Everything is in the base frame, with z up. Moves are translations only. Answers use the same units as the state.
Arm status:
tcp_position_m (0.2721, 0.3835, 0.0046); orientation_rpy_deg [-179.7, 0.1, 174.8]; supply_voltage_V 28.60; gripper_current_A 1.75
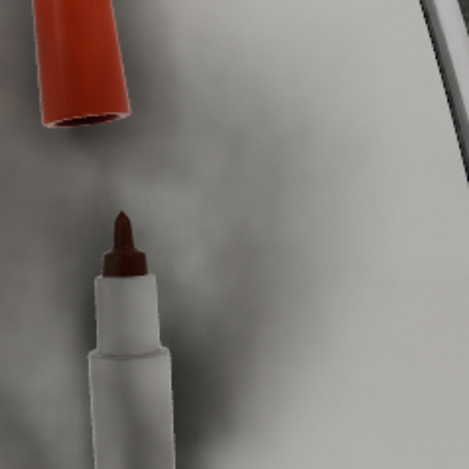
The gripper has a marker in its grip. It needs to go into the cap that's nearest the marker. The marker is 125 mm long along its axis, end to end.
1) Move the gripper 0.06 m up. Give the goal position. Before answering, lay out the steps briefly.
Now at (0.2721, 0.3835, 0.0046)
Move by (0.0000, 0.0000, 0.0600)
x: 0.2721 + 0.0000 = 0.2721
y: 0.3835 + 0.0000 = 0.3835
z: 0.0046 + 0.0600 = 0.0646
So: (0.2721, 0.3835, 0.0646)
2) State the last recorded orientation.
[-179.7, 0.1, 174.8]
